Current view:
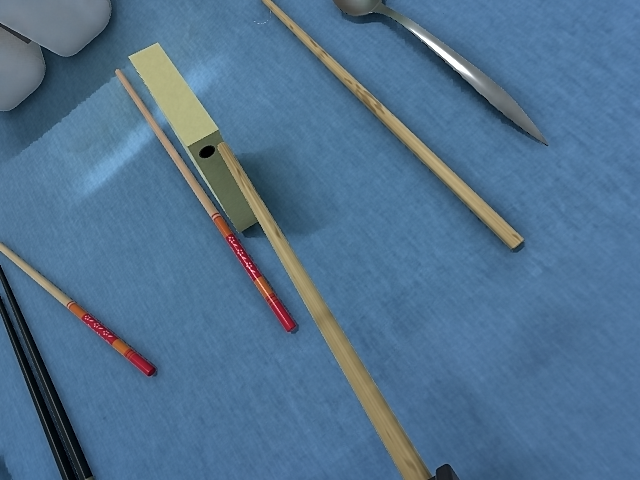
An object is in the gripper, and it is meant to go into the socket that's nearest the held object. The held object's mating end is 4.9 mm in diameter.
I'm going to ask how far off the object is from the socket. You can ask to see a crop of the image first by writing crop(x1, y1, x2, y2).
crop(170, 80, 290, 200)
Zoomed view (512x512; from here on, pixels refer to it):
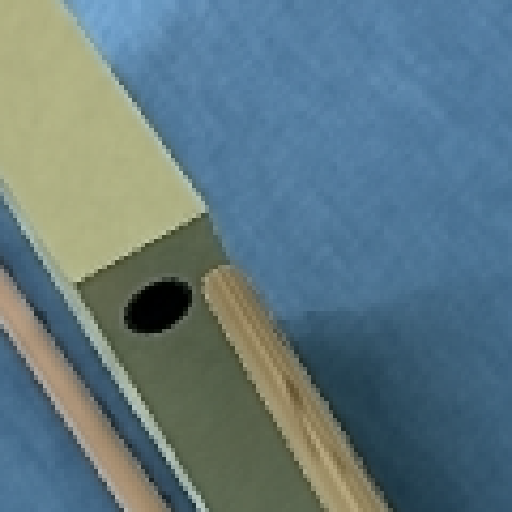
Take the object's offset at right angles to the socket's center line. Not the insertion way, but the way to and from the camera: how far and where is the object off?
9.0 mm too close to the camera
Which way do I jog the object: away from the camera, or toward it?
away
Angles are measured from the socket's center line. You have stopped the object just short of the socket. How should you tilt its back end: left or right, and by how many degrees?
Right, 4°
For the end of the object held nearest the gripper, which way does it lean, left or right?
left
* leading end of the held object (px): (220, 277)
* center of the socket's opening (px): (158, 307)
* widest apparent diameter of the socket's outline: 63 px
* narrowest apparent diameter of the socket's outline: 40 px
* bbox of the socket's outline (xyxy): [129, 283, 187, 330]
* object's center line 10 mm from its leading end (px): (269, 360)
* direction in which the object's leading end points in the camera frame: [-0.51, -0.79, 0.34]
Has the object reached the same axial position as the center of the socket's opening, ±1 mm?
no
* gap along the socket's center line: 7.8 mm
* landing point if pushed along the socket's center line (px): (178, 217)
